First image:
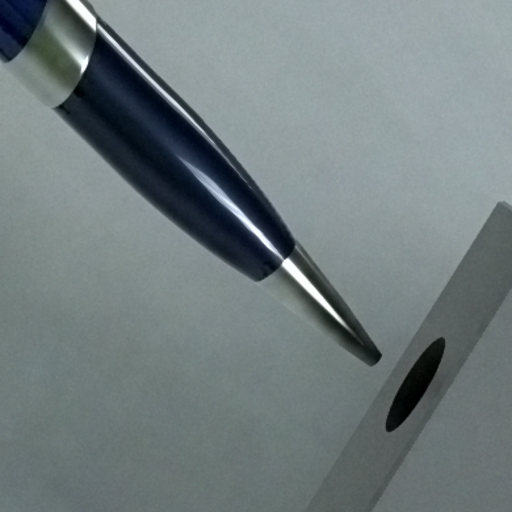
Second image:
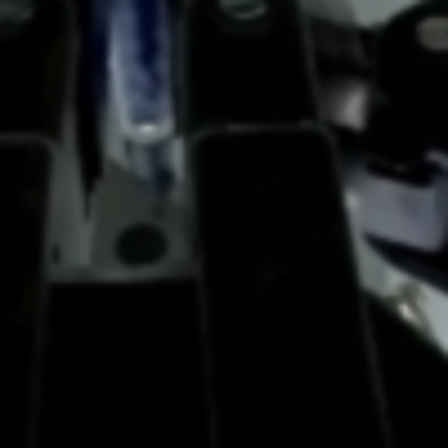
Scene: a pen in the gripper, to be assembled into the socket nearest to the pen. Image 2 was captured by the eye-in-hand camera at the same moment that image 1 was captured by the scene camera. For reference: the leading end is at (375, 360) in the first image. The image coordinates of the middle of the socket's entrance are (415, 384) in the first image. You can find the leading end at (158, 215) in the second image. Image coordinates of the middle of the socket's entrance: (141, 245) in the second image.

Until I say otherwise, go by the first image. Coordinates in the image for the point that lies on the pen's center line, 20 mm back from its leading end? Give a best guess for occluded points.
(247, 233)
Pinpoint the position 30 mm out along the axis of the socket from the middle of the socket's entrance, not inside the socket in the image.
(168, 235)
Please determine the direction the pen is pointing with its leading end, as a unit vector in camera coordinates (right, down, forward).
[0.68, 0.68, 0.28]
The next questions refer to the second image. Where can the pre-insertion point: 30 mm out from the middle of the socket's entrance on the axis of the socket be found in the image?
(125, 152)
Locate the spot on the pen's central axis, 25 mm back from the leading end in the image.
(154, 166)
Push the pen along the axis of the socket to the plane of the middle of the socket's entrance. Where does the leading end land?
(159, 225)
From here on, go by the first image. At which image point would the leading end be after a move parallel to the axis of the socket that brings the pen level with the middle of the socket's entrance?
(404, 377)
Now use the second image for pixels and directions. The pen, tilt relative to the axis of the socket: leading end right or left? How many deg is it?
1° left
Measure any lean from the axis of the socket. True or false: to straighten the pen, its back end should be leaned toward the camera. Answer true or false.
false
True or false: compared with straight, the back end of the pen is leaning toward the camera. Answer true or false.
true
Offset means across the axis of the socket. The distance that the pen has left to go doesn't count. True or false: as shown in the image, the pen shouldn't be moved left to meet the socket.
False
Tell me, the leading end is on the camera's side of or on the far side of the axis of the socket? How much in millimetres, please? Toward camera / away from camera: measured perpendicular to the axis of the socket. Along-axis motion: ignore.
4.3 mm to the far side
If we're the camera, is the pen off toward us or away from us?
away from us
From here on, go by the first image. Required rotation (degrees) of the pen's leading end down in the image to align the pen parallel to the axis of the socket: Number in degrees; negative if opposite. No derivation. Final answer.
-12
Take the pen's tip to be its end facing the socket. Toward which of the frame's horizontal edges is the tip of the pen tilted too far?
Toward the bottom edge
